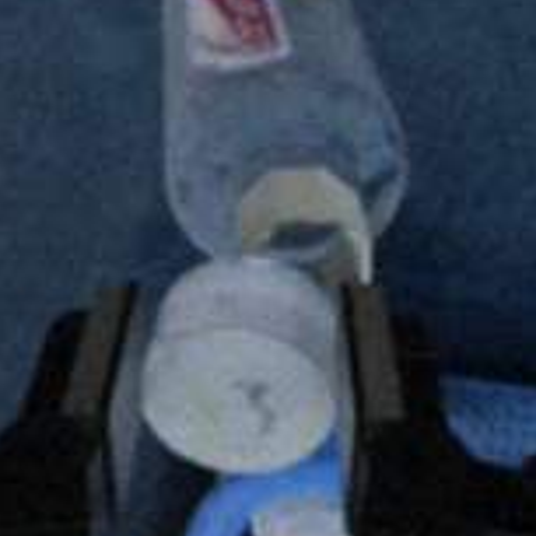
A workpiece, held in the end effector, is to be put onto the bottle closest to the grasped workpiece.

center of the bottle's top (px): (305, 272)
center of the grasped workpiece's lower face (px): (249, 329)
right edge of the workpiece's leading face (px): (340, 323)
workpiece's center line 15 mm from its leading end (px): (240, 382)
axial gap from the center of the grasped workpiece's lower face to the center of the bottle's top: 17.4 mm
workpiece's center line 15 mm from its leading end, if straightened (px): (256, 387)
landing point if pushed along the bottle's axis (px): (242, 270)

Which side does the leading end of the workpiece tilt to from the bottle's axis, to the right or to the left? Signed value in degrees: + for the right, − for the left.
10

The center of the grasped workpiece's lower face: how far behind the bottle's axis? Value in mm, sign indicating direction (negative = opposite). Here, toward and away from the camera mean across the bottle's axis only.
-3.1

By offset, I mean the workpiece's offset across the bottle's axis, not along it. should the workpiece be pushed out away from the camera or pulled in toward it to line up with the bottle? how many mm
pushed out away from the camera, 3.1 mm

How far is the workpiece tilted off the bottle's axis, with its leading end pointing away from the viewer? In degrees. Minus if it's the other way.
6

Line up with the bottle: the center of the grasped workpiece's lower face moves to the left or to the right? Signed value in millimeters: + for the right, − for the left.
12.1

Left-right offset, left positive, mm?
12.1 mm
